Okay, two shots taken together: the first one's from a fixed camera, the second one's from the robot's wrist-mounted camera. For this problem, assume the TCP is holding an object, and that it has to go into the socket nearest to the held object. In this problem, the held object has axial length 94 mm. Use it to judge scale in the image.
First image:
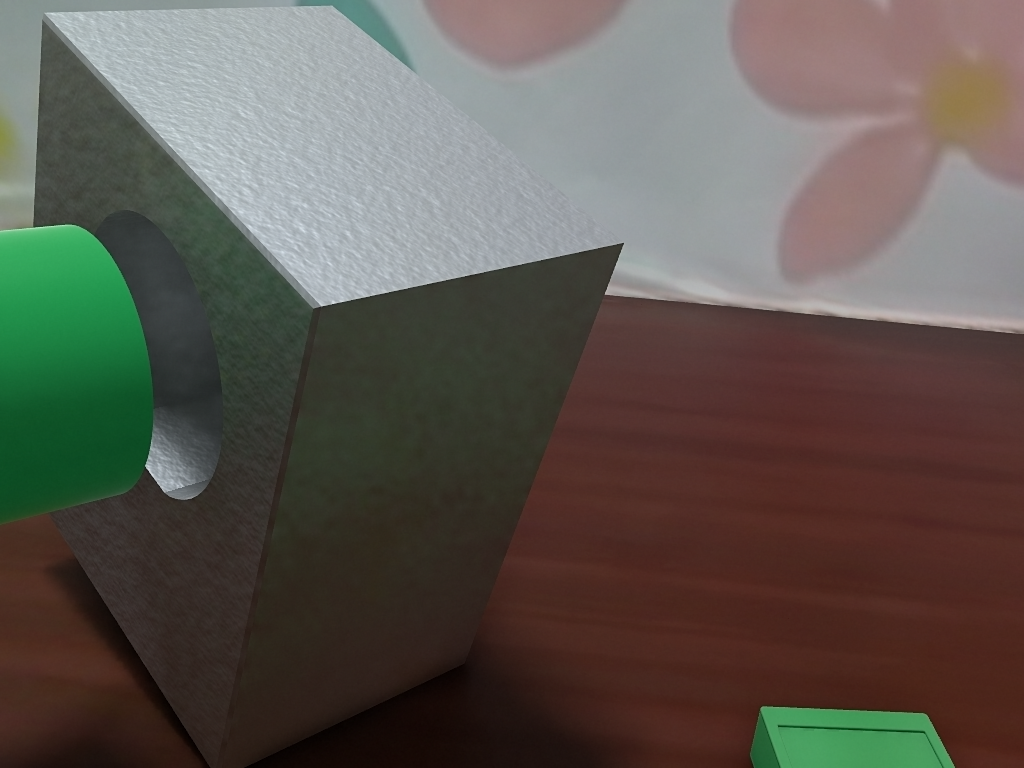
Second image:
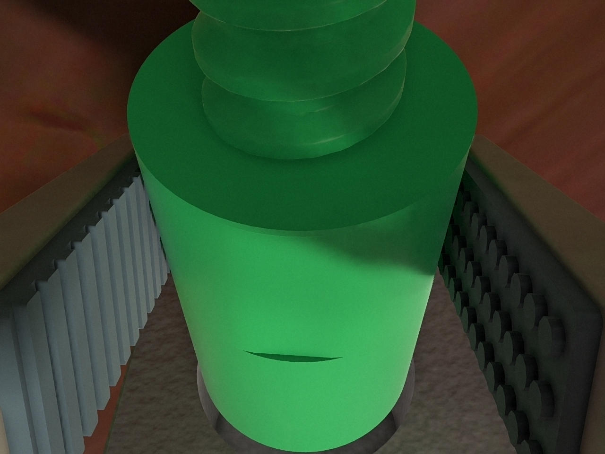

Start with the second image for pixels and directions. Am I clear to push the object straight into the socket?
No. Swing the object's tail end 3° away from the camera, pivoting on its leading end. Shift the object 1.9 mm away from the camera. Then guide it straight in.

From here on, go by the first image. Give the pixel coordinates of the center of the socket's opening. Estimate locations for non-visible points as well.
x=148, y=357

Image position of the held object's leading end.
x=87, y=361

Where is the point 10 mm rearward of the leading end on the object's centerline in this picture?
x=22, y=372

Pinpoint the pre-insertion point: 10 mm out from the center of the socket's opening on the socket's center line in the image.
x=88, y=370

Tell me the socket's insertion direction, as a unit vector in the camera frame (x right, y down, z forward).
[0.74, -0.22, 0.63]

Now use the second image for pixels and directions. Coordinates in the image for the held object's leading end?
x=304, y=348

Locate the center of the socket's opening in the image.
x=305, y=364

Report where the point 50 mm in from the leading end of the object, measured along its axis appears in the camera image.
x=302, y=185

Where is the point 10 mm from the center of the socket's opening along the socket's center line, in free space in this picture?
x=305, y=340

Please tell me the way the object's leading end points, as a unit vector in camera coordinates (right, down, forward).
[0.01, 0.61, 0.79]

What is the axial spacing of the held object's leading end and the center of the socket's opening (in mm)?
10.3 mm

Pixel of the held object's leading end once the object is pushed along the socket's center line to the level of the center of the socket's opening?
x=304, y=372

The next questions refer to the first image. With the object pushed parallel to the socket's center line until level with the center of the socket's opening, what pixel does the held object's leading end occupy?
x=150, y=348

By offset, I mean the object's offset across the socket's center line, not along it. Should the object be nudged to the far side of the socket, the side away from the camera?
Yes
